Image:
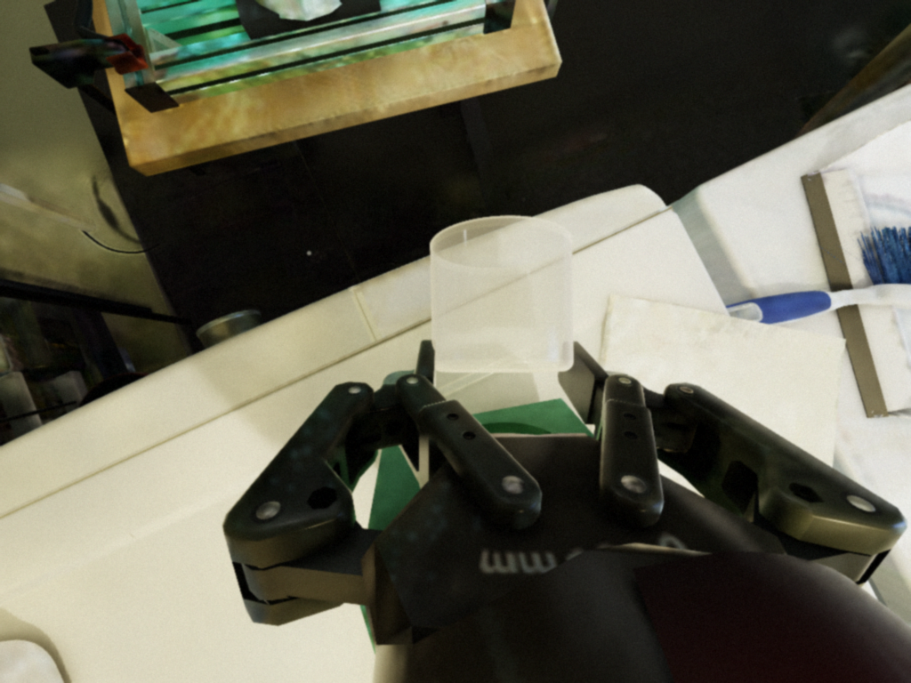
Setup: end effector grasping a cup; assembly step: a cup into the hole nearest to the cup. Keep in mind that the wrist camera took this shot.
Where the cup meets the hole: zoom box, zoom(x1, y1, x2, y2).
zoom(260, 180, 710, 630)
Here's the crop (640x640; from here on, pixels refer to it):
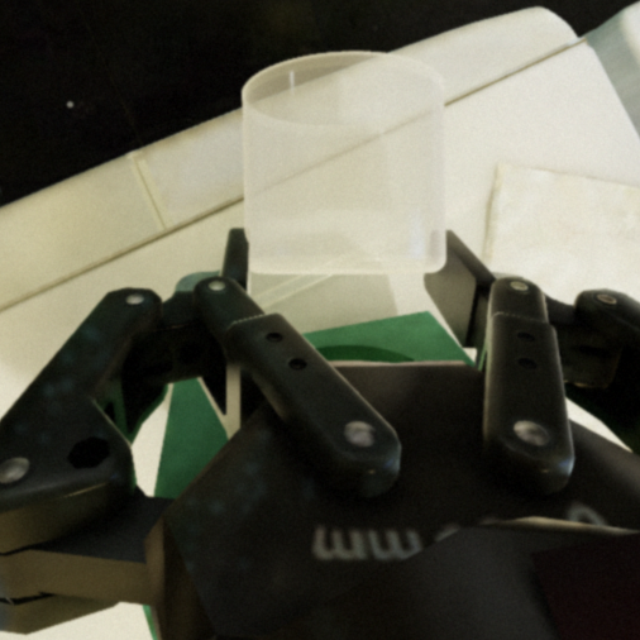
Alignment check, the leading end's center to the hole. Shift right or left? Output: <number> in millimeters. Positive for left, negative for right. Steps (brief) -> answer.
Leading end at [343, 273], hole at [335, 404]
Gap along the axis ≈ 35.0 mm
Pushed straight in, it lands at [354, 369]
Its miss has a component of 23.1 px right
Scale that way ≈ 3.14 px/mm
Offset = 23.1 / 3.14 = 7.4 mm
Final answer: +7.4
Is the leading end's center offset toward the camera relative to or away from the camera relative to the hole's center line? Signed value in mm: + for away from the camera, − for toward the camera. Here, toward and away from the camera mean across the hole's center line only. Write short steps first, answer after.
Leading end at [343, 273], hole at [335, 404]
Gap along the axis ≈ 35.0 mm
Pushed straight in, it lands at [354, 369]
Its miss has a component of 32.9 px away from the camera
Scale that way ≈ 1.88 px/mm
Offset = 32.9 / 1.88 = 17.5 mm
Final answer: +17.5
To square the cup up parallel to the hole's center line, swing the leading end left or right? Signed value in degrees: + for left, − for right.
-6
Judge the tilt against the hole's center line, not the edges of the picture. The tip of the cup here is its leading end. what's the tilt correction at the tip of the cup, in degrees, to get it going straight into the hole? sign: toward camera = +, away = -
-24°
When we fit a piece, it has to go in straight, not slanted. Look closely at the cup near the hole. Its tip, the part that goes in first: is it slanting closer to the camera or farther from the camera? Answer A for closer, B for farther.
A
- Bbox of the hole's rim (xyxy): [225, 345, 452, 493]
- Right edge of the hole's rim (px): [448, 393]
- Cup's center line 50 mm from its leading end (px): [341, 119]
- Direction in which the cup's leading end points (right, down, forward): [0.00, 0.99, -0.10]
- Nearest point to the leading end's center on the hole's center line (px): [321, 299]
